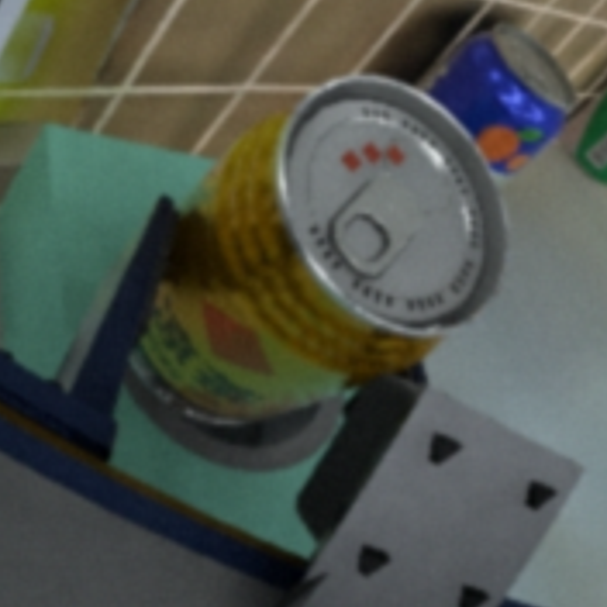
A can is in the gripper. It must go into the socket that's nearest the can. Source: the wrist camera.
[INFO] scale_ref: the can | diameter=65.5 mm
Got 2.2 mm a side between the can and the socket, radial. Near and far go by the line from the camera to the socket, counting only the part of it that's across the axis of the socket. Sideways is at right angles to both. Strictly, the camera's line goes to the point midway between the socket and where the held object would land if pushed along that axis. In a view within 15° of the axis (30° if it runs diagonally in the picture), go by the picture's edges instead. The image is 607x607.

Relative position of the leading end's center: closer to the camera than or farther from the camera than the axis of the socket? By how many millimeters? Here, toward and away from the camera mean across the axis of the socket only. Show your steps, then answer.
Leading end at (221, 316), socket at (231, 342)
Gap along the axis ≈ 10.0 mm
Pushed straight in, it lands at (205, 332)
Its miss has a component of 12.6 px closer to the camera
Scale that way ≈ 2.4 px/mm
Offset = 12.6 / 2.4 = 5.2 mm
=> 5.2 mm closer

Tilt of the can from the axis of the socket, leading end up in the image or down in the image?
Up

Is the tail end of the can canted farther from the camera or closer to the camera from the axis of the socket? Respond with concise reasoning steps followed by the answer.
If it were straight, the can would be seen about 43° from end-on
It's seen about 29° from end-on
Its tail end leans 43 - 29 = 14° closer to the camera, so its leading end points farther from the camera
=> Closer

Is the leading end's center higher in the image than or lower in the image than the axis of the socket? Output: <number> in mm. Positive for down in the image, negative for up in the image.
-7.7
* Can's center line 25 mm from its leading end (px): (260, 292)
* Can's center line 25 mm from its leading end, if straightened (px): (266, 273)
